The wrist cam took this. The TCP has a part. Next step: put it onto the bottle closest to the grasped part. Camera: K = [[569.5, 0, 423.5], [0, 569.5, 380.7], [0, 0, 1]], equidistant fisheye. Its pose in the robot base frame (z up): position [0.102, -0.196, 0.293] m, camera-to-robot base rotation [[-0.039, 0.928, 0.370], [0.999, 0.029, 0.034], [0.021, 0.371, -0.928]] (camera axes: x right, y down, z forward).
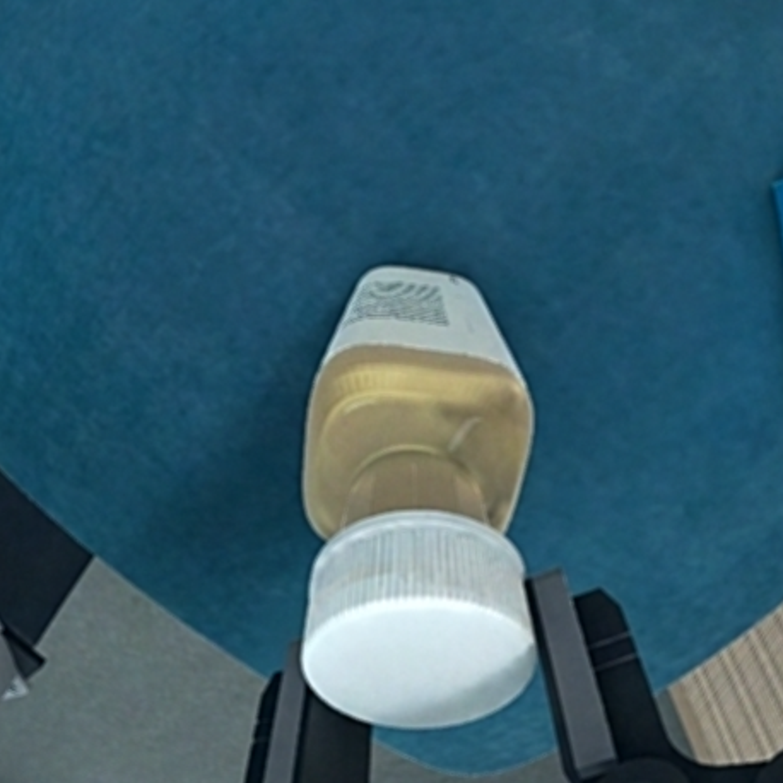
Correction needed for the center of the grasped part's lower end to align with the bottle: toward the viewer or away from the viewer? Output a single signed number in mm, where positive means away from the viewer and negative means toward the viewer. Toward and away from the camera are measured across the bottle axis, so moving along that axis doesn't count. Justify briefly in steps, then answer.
Leading end at (418, 591), bottle at (415, 573)
Gap along the axis ≈ 11.9 mm
Pushed straight on, it lands at (417, 549)
Its miss has a component of 23.4 px toward the viewer
Scale that way ≈ 3.87 px/mm
Offset = 23.4 / 3.87 = 6.0 mm
Answer: 6.0
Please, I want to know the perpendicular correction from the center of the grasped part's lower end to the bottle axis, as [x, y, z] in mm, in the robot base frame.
[6.0, -0.2, 0.0]
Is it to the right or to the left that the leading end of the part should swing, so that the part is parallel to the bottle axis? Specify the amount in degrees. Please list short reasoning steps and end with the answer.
Leading end at (418, 591)
10 mm back along its center line: (419, 635)
If it were straight, that would be at (419, 632)
The difference has a component of 0.2 px to the left
At about 6.19 px/mm, that's 0.2 / 6.19 = 0.0 mm
Its rear end leans asin(0.0 / 10) = 0° that way
Answer: 0°
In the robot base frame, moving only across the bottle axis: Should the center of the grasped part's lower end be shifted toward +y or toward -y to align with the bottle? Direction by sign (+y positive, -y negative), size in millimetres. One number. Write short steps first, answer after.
Move to the right ≈ -0.4 mm, along [-0.05, 1.00, 0.00]
Move away from the viewer ≈ 6.0 mm, along [1.00, 0.05, 0.00]
y: -0.4 × 1.0 + 6.0 × 0.05 = -0.1 mm
Answer: -0.1
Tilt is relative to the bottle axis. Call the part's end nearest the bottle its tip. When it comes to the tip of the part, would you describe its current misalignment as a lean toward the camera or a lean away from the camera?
Toward
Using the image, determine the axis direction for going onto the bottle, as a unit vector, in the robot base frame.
[0.00, 0.00, -1.00]
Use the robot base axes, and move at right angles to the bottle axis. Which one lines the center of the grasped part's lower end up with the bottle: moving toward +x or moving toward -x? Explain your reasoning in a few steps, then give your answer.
Move to the right ≈ -0.4 mm, along [-0.05, 1.00, 0.00]
Move away from the viewer ≈ 6.0 mm, along [1.00, 0.05, 0.00]
x: -0.4 × -0.05 + 6.0 × 1.0 = 6.0 mm
Answer: +x
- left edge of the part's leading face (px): (310, 590)
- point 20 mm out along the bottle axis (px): (416, 647)
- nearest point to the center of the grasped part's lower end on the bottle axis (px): (416, 614)
